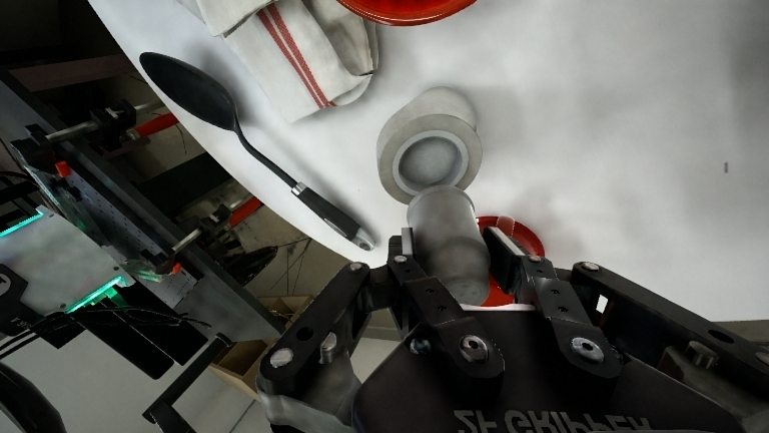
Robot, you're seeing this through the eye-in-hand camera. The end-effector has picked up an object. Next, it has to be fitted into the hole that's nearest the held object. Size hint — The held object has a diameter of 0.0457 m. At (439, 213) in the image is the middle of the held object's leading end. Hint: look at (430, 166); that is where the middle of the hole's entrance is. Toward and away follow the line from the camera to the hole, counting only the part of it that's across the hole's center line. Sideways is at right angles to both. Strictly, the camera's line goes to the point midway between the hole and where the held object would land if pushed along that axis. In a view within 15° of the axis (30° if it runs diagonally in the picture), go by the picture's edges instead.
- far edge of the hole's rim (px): (439, 190)
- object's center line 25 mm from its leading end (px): (445, 235)
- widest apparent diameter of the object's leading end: 68 px
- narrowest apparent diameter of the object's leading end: 55 px
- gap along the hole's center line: 0.0298 m
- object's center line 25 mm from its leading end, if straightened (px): (449, 239)
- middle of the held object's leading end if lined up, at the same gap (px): (440, 190)
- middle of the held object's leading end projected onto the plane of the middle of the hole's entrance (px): (430, 188)
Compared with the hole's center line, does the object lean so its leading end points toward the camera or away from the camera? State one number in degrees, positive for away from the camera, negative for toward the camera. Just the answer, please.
9.5
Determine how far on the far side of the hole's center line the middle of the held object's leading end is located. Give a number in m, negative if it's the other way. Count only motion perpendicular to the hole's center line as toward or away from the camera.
0.0189
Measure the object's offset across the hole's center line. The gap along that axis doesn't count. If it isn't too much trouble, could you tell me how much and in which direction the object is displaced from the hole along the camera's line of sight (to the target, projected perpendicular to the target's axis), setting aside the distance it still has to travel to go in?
18.9 mm away from the camera
